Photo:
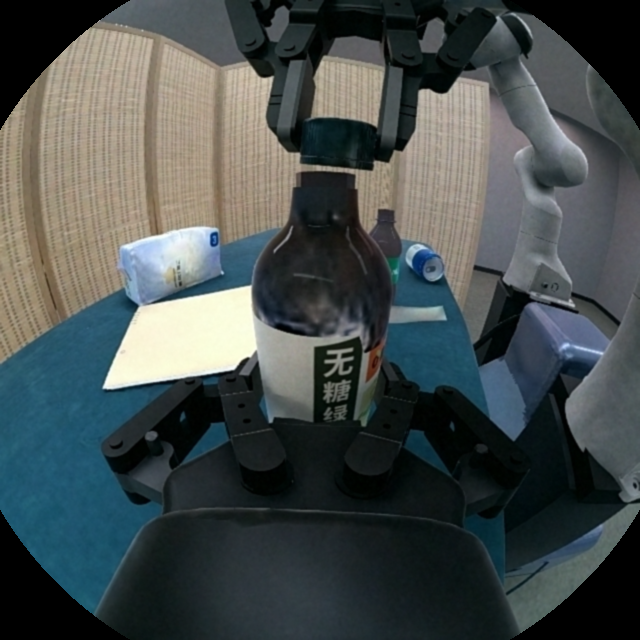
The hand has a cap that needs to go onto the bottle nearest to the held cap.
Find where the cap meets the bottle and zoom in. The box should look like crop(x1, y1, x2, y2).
crop(240, 70, 410, 240)
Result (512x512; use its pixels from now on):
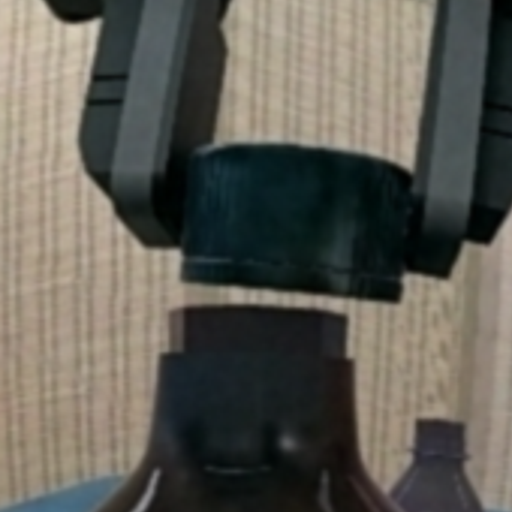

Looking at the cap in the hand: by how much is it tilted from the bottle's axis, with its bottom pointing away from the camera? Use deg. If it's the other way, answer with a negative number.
7

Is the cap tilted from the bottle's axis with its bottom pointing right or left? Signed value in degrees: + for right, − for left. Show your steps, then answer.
Bottom at (290, 290)
10 mm back along its center line: (297, 220)
If it were straight, that would be at (293, 221)
The difference has a component of 3.8 px right
At about 7.57 px/mm, that's 3.8 / 7.57 = 0.5 mm
Its tail end leans asin(0.5 / 10) = 3° that way, so its bottom points left
Final answer: -3

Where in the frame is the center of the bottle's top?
(258, 310)

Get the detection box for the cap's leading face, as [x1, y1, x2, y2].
[178, 282, 401, 304]

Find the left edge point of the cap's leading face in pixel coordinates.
(179, 282)

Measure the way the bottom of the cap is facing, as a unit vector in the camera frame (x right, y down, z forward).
[-0.08, 0.81, 0.58]

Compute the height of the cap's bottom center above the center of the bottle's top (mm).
3.0

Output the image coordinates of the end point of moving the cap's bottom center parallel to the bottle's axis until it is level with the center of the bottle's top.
(289, 311)

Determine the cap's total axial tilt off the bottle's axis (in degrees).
7
